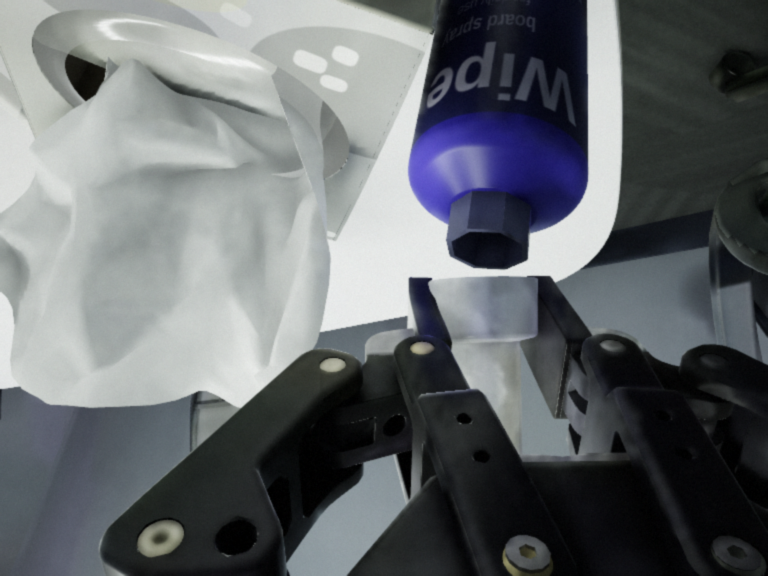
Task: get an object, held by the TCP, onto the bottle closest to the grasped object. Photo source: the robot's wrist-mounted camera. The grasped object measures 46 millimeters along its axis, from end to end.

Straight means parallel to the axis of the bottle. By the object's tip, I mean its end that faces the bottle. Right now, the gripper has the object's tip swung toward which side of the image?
Left
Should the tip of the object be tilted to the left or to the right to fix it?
The tip should be tilted to the right.
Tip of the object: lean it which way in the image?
Right
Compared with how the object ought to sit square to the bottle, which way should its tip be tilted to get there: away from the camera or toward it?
Away from the camera
